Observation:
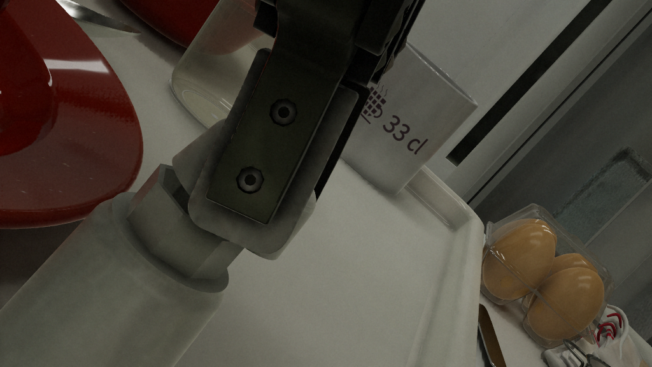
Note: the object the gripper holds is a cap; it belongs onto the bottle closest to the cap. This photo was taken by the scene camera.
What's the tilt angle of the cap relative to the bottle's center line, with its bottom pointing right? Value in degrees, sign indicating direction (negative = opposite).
-4
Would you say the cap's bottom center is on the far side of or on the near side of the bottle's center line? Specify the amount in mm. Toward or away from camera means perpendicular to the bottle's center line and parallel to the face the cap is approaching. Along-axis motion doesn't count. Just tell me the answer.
Near side, 0.1 mm
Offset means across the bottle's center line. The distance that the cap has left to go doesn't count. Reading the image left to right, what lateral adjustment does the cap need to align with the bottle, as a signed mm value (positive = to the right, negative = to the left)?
-4.3 mm
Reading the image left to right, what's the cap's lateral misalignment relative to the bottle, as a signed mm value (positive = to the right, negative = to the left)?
+4.3 mm
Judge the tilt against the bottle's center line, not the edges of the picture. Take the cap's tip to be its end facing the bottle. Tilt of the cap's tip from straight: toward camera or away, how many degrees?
Toward, 4°
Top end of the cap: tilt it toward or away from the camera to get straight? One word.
toward
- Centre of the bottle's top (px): (204, 203)
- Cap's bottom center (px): (227, 206)
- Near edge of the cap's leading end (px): (214, 223)
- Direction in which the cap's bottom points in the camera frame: [-0.70, 0.69, 0.16]
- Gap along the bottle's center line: 2.9 mm
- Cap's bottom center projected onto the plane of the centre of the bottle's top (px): (219, 215)
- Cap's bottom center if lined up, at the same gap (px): (212, 194)
